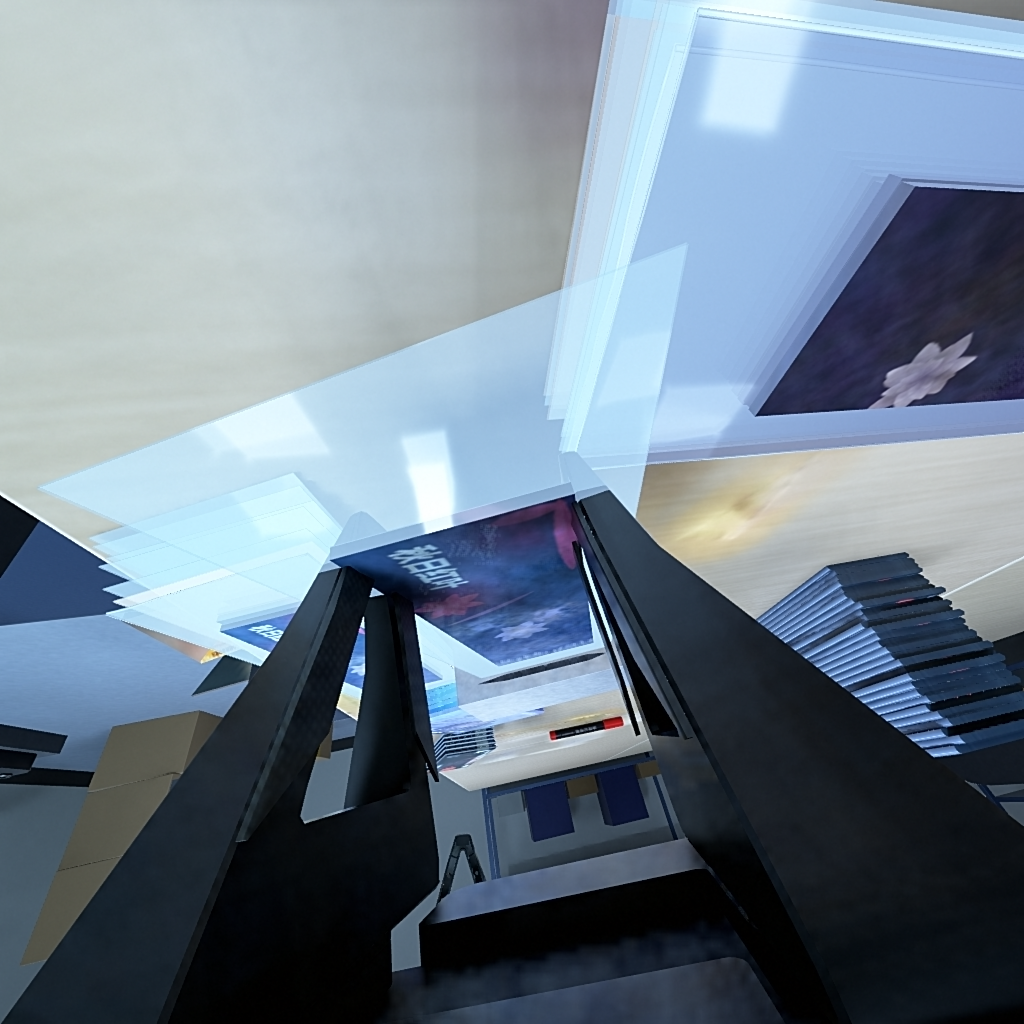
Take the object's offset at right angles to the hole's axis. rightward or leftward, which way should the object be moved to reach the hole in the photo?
leftward

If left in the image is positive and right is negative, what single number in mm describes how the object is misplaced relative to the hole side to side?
-3.2 mm

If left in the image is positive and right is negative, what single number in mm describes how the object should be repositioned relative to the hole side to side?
+3.2 mm

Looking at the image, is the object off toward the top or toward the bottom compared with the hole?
It's off toward the top of the image.

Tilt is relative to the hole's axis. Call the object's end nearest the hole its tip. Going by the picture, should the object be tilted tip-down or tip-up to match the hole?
tip-down
